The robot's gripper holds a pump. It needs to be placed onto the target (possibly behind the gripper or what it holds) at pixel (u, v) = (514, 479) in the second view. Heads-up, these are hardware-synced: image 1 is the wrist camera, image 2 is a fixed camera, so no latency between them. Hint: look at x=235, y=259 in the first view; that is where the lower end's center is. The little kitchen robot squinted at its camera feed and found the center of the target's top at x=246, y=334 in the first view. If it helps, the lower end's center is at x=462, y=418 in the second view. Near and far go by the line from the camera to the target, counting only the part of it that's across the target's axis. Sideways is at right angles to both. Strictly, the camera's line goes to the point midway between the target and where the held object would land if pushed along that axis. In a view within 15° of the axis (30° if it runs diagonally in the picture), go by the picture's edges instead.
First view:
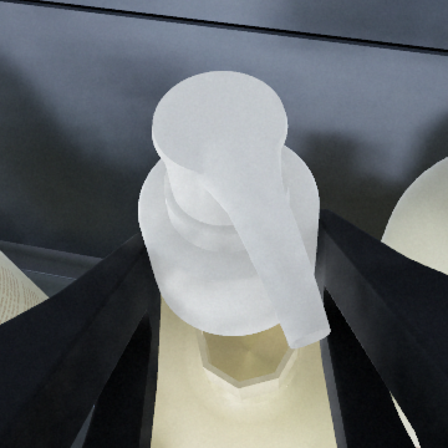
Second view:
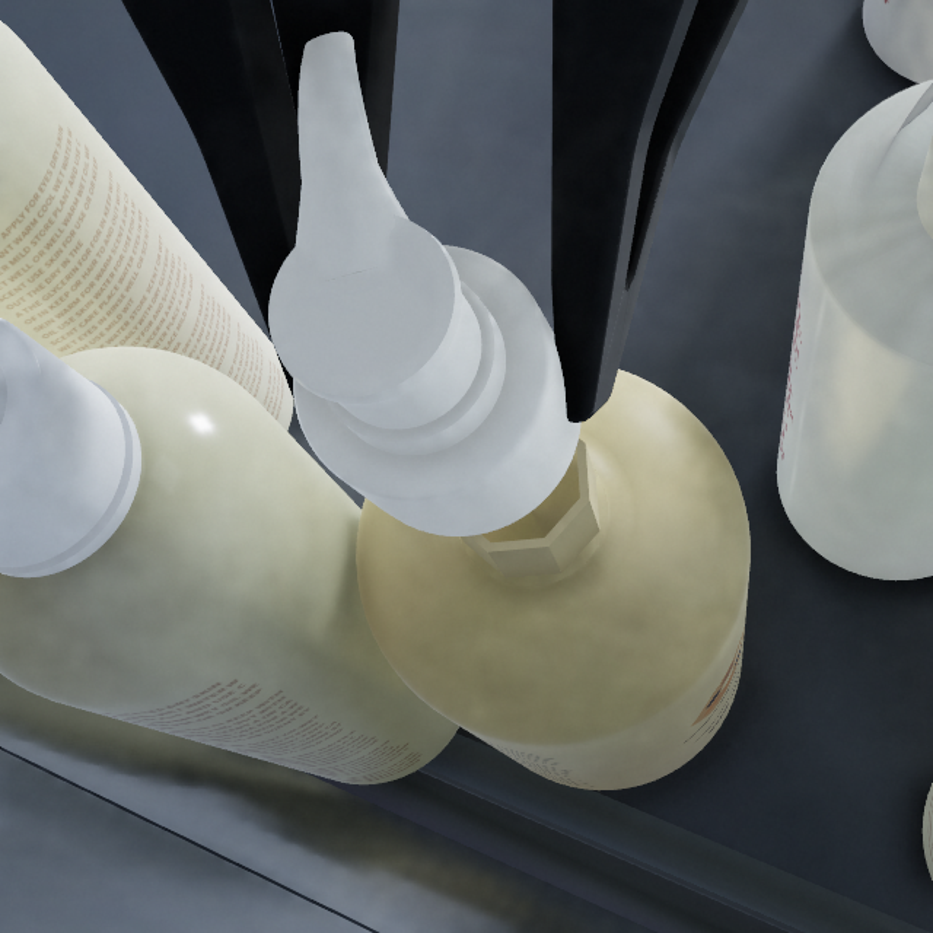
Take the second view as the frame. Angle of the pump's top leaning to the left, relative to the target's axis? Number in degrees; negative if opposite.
4
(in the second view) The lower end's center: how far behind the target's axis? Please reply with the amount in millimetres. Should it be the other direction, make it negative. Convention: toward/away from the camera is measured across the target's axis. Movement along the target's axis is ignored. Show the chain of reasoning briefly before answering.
The second view: lower end at x=462, y=418, target at x=514, y=479
The first view: lower end at x=235, y=259, target at x=246, y=334
Let g be the gap along the axis, d the offset away from the second view's camera, and s the offset to the right in the second view
s ≈ -2.5 mm
In the second view it looks 9.6 mm out along the axis: 0.36 g + 0.93 d + 0.02 s = 9.6
In the first view it looks 13.6 mm out along the axis: 0.25 g - 0.86 d - 0.44 s = 13.6
Solving: g = 36.8 mm, d = -3.9 mm
Answer: -3.9
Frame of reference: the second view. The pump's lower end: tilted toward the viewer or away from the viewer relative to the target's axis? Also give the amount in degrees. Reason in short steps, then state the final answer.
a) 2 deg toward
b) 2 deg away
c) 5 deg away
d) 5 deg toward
Lower end at x=462, y=418
30 mm back along its center line: x=390, y=337
If it were straight, that would be at x=399, y=304
The difference has a component of 24.5 px toward the viewer
At about 8.81 px/mm, that's 24.5 / 8.81 = 2.8 mm
Its top leans asin(2.8 / 30) = 5° that way, so its lower end points away from the viewer
Answer: c
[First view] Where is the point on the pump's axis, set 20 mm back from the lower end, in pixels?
x=228, y=199
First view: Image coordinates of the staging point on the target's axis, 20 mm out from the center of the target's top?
x=241, y=309
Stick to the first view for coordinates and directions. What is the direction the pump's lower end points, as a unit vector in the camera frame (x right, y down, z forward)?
[0.04, 0.56, 0.83]
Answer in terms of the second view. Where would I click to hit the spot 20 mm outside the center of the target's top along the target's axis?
x=490, y=431
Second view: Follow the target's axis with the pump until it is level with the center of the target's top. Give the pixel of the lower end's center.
x=511, y=508
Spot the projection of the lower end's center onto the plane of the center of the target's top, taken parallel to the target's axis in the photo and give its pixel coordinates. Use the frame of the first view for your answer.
x=244, y=314
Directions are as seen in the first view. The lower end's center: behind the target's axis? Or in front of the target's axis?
behind
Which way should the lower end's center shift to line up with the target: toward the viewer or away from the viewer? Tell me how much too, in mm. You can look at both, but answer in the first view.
4.7 mm toward
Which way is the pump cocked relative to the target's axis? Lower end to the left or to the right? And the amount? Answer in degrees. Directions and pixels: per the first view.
1 deg left
